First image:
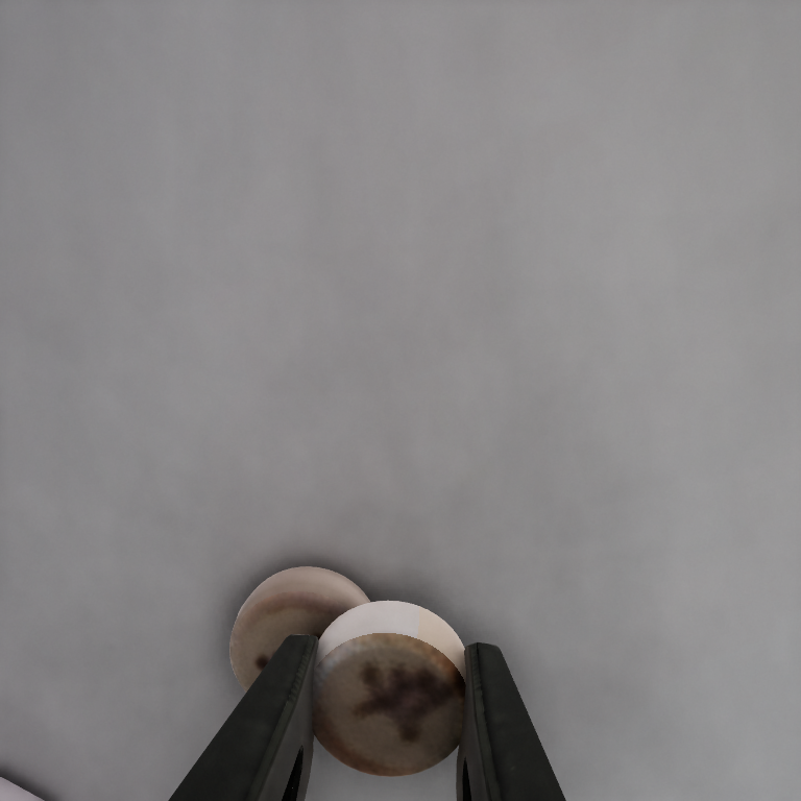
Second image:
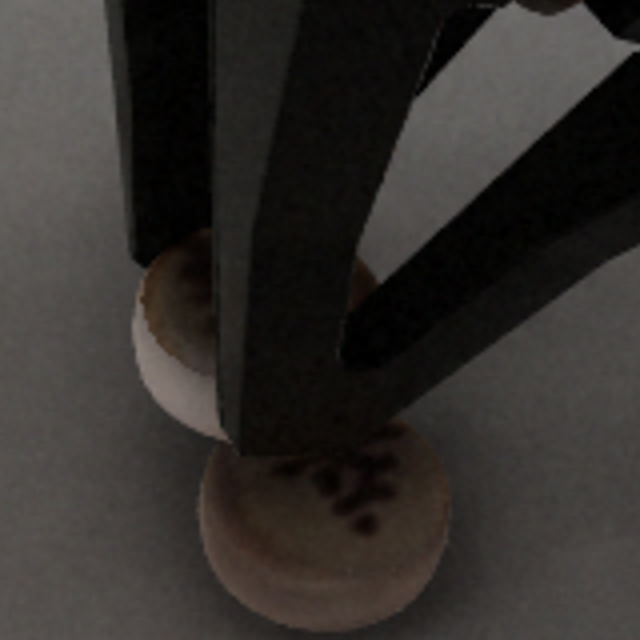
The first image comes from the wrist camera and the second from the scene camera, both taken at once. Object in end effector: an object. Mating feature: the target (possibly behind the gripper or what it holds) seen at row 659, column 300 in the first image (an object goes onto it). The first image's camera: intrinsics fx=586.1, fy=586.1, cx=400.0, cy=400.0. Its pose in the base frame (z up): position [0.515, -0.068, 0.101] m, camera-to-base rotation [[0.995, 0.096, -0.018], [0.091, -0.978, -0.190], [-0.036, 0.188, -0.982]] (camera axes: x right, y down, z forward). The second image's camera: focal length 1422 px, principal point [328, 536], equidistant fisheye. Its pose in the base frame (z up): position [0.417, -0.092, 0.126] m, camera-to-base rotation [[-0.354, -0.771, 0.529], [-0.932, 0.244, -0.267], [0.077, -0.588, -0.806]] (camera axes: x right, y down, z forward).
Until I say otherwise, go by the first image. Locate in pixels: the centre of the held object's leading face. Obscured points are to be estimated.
[391, 666]
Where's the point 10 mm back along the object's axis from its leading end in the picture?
[387, 709]
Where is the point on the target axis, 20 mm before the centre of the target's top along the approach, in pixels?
[272, 747]
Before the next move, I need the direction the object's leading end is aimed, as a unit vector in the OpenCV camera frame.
[0.04, -0.20, 0.98]
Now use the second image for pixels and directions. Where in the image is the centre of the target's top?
[328, 480]
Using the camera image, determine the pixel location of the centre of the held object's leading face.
[257, 360]
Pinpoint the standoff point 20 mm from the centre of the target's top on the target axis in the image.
[344, 348]
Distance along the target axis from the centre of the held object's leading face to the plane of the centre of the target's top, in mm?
3 mm
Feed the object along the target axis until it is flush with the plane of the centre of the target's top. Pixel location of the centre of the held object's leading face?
[256, 378]
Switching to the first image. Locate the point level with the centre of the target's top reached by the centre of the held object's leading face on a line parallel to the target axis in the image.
[392, 656]
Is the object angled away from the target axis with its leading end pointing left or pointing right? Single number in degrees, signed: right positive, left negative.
0
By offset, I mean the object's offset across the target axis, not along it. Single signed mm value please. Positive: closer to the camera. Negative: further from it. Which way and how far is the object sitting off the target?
4
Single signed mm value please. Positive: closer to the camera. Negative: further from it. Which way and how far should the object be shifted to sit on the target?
-4
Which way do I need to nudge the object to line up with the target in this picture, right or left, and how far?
Left, 15 mm
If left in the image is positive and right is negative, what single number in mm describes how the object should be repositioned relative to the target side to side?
+15 mm
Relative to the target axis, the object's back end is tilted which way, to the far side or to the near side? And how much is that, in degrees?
Far side, 1°
